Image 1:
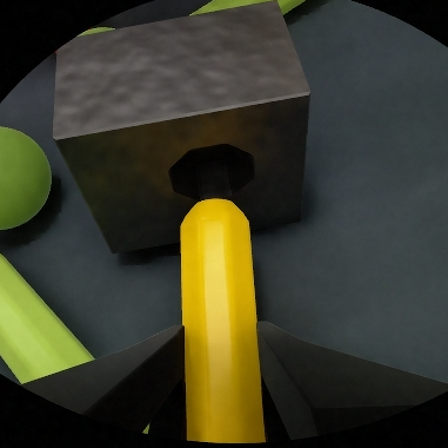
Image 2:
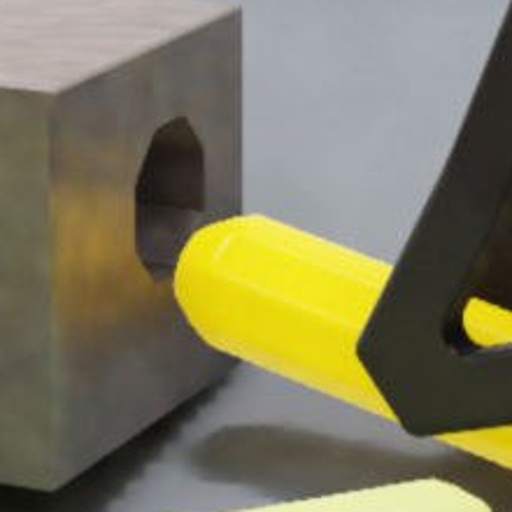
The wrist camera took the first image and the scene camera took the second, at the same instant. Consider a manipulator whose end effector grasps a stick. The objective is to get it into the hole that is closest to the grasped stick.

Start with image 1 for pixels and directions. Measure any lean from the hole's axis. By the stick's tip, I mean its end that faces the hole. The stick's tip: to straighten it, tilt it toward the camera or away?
Away, by 11°.
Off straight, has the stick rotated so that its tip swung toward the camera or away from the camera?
Toward the camera
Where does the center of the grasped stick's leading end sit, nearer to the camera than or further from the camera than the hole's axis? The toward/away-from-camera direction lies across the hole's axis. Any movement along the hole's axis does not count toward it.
further
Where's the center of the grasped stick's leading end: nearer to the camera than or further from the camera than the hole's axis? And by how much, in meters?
further, 0.009 m
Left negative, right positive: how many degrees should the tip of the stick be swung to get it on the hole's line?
-7°
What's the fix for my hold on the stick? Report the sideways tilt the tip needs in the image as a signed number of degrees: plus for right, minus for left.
-7°
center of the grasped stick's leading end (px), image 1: [214, 206]
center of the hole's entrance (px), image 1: [212, 174]
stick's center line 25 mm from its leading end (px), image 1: [218, 299]
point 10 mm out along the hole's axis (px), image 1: [218, 205]
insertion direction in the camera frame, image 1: [-0.12, -0.80, 0.59]
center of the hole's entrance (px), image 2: [170, 199]
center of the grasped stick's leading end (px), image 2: [195, 264]
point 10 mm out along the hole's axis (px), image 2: [236, 207]
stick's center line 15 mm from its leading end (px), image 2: [287, 301]
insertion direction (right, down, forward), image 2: [-0.91, -0.10, 0.40]
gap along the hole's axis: 0.004 m
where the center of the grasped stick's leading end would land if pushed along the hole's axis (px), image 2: [167, 260]
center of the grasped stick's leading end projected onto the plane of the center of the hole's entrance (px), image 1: [212, 193]
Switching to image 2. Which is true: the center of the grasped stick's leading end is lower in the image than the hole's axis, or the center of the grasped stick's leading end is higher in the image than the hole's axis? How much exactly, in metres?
lower, 0.008 m
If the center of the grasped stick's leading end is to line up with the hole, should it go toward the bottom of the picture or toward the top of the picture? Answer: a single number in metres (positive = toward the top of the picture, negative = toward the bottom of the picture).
+0.008
